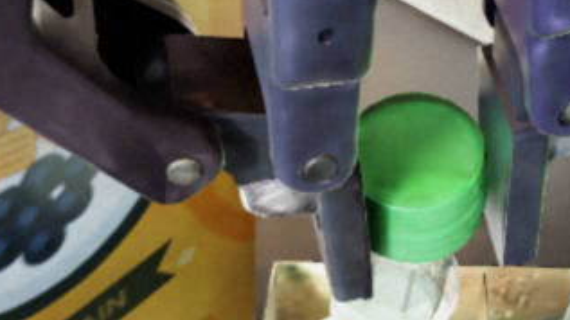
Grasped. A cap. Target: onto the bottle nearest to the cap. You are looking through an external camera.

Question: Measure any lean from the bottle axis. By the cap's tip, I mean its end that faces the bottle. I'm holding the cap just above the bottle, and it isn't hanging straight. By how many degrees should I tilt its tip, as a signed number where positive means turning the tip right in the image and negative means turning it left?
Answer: -6.9°
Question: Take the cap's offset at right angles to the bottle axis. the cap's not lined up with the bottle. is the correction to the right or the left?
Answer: to the left
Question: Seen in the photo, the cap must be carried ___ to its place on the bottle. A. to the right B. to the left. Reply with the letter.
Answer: B
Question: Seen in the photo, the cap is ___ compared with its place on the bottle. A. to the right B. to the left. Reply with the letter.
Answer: A
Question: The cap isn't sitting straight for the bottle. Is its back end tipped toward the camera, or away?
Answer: Toward
